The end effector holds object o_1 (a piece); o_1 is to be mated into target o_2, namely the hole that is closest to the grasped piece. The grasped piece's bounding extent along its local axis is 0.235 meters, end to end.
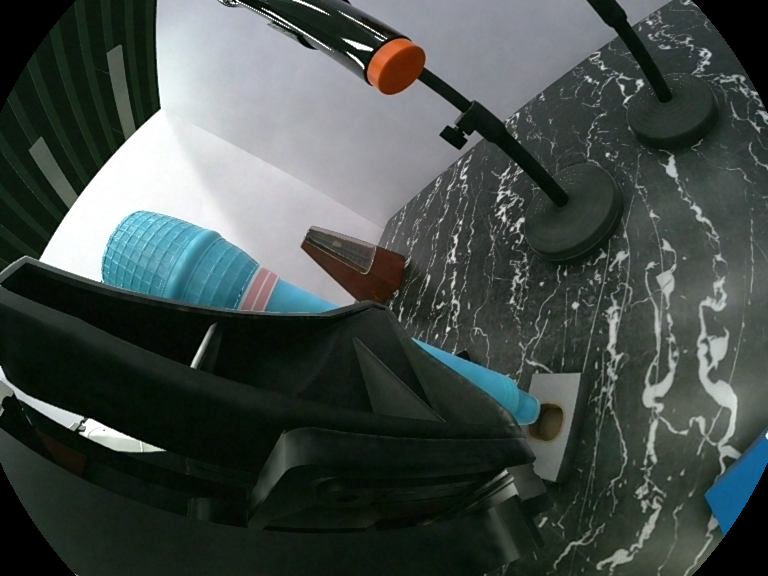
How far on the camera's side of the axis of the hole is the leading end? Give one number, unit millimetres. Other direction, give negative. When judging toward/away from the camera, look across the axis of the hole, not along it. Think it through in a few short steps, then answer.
Leading end at [531, 411], hole at [545, 421]
Gap along the axis ≈ 11.7 mm
Pushed straight in, it lands at [540, 414]
Its miss has a component of 7.7 px away from the camera
Scale that way ≈ 1.18 px/mm
Offset = 7.7 / 1.18 = 6.5 mm
Final answer: -6.5
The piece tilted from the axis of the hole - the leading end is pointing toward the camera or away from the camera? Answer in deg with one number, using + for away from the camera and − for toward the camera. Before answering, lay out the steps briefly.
If it were straight, the piece would be seen about 34° from end-on
It's seen about 35° from end-on
Its rear end leans 35 - 34 = 1° away from the camera, so its leading end points toward the camera
Final answer: -1
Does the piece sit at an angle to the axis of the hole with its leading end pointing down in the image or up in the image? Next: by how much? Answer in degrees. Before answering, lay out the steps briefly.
Leading end at [531, 411]
50 mm back along its center line: [481, 397]
If it were straight, that would be at [484, 393]
The difference has a component of 5.4 px down in the image
At about 1.84 px/mm, that's 5.4 / 1.84 = 2.9 mm
Its rear end leans asin(2.9 / 50) = 3° that way, so its leading end points up in the image
Final answer: 3 degrees up
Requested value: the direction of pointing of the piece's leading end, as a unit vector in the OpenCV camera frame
[0.85, 0.41, 0.32]
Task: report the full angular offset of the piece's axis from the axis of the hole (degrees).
3
